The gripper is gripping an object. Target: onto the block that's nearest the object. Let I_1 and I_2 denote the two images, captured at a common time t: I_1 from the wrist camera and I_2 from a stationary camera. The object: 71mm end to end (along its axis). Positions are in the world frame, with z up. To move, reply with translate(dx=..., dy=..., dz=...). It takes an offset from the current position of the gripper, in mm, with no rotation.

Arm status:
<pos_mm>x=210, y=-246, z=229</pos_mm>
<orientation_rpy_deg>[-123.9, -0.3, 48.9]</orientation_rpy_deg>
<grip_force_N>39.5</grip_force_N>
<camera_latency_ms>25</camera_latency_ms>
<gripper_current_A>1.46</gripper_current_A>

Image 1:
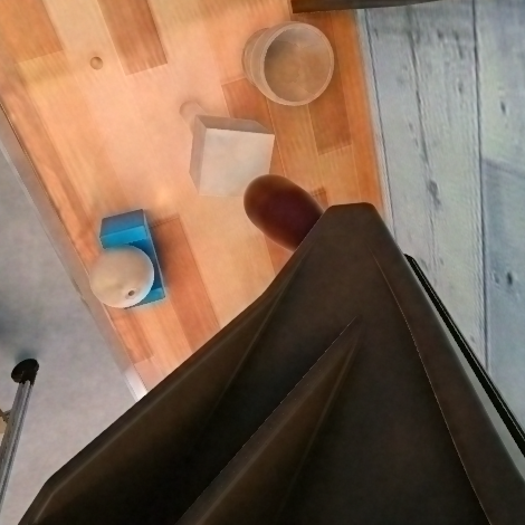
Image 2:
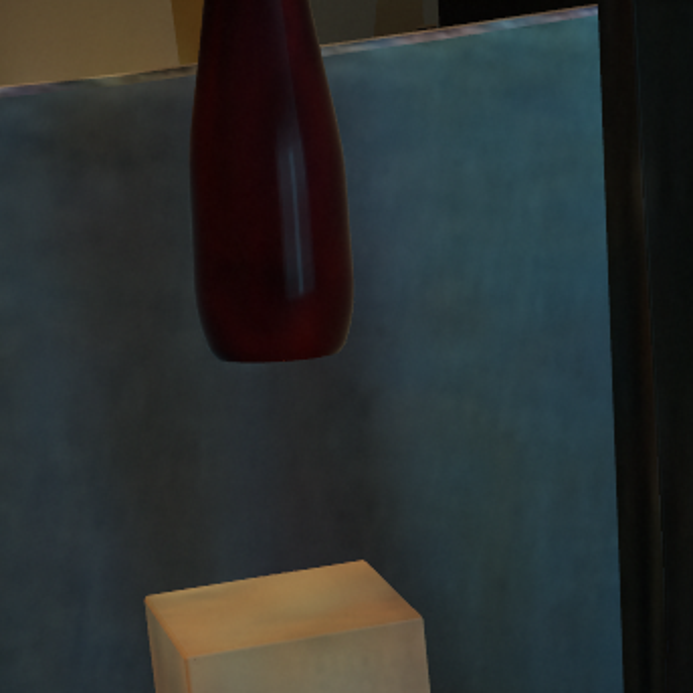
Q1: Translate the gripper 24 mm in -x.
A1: translate(dx=-24, dy=0, dz=0)
